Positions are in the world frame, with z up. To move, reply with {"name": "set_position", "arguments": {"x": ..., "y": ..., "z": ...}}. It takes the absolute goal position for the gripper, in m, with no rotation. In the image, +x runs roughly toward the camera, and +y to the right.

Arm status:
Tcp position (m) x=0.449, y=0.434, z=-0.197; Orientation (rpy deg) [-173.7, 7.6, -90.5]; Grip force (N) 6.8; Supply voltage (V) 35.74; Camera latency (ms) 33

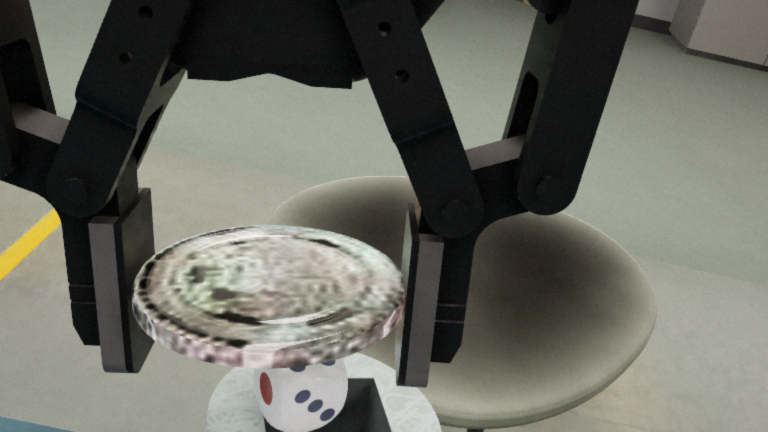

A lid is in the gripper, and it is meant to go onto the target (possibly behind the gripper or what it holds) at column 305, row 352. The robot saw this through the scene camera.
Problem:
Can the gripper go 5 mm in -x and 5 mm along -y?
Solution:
{"name": "set_position", "arguments": {"x": 0.444, "y": 0.429, "z": -0.197}}
